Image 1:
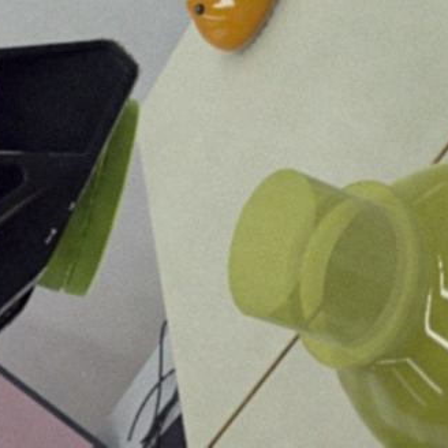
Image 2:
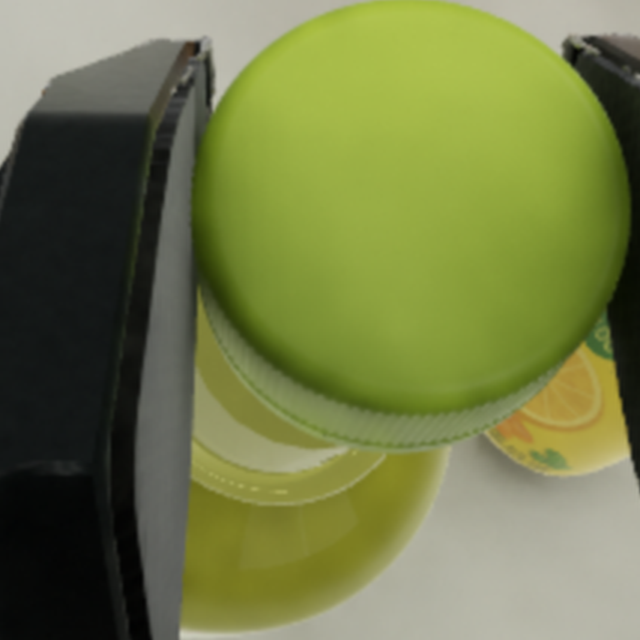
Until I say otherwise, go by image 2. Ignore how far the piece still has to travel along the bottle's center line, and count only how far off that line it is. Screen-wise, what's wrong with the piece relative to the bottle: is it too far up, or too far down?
It's too far down on the screen.
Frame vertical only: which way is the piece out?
Toward the bottom
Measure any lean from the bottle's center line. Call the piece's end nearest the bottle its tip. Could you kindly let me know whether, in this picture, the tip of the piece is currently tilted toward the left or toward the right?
The tip is tilted toward the right.
